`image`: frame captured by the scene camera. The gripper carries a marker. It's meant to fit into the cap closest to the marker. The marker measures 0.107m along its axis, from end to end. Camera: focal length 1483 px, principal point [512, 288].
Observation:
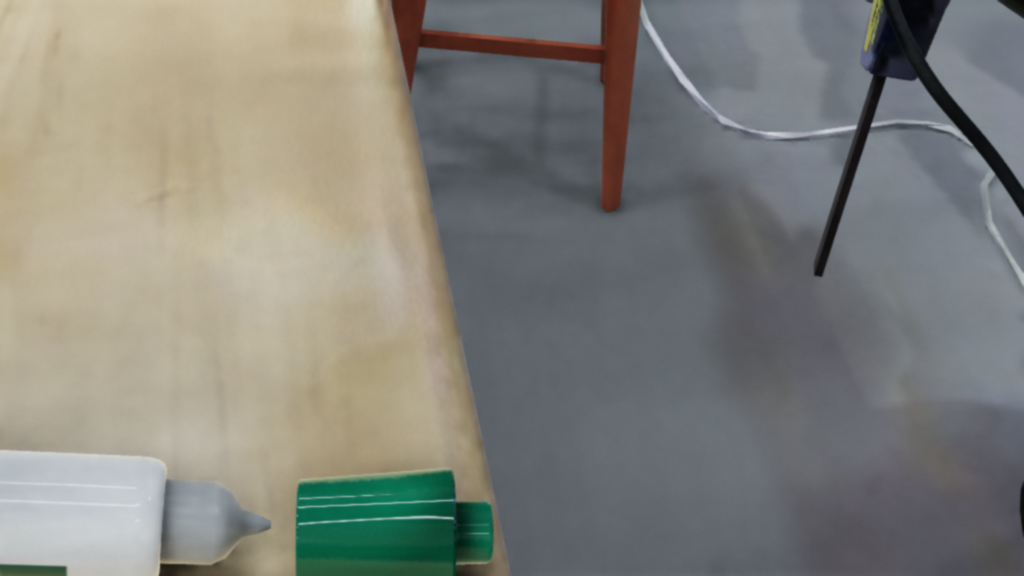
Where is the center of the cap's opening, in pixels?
[297, 533]
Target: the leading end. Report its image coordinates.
[270, 524]
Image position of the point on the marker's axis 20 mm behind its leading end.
[126, 519]
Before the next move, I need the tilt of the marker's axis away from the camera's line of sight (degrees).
87°
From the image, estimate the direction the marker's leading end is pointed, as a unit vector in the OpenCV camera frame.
[0.98, 0.07, 0.21]
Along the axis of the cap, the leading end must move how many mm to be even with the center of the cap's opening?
3.9 mm
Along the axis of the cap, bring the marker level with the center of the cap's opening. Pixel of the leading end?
[298, 524]
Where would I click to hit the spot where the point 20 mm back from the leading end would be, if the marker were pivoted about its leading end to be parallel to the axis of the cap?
[127, 525]
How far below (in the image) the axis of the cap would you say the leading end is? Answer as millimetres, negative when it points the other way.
-1.3
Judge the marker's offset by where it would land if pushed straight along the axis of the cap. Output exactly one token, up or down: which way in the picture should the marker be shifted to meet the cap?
down
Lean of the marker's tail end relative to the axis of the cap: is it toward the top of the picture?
Yes
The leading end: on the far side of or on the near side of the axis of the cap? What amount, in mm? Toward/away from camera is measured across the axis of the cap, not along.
Hard to tell from this view: probably between 7.0 mm to the near side and 10.0 mm to the far side. A closer look or another angle would help.
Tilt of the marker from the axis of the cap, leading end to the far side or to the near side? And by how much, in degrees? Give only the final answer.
Far side, 6°
